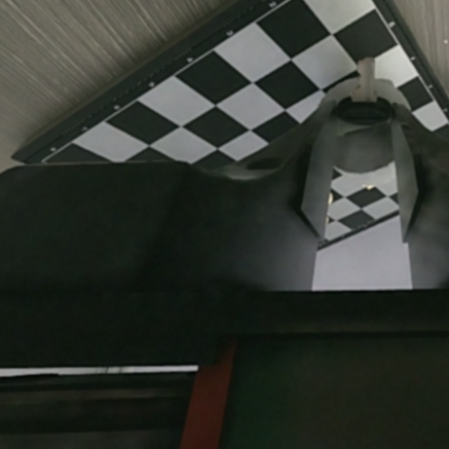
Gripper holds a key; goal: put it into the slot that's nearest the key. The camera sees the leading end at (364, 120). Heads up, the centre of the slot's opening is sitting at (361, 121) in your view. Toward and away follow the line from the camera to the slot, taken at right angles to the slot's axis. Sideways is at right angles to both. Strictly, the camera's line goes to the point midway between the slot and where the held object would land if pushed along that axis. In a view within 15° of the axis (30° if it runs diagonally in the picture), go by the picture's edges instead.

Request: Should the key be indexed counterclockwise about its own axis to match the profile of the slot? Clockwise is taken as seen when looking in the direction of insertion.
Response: Yes

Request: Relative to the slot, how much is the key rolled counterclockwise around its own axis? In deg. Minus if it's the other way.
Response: -11.5

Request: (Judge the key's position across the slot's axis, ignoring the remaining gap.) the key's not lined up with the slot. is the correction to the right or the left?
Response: to the left

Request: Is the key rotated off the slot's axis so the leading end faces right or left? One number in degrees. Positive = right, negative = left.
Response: -6.9
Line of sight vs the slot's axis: 19.6 degrees
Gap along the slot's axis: 1.7 mm
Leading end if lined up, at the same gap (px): (361, 120)
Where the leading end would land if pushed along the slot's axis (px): (364, 121)
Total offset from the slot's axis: 1.6 mm
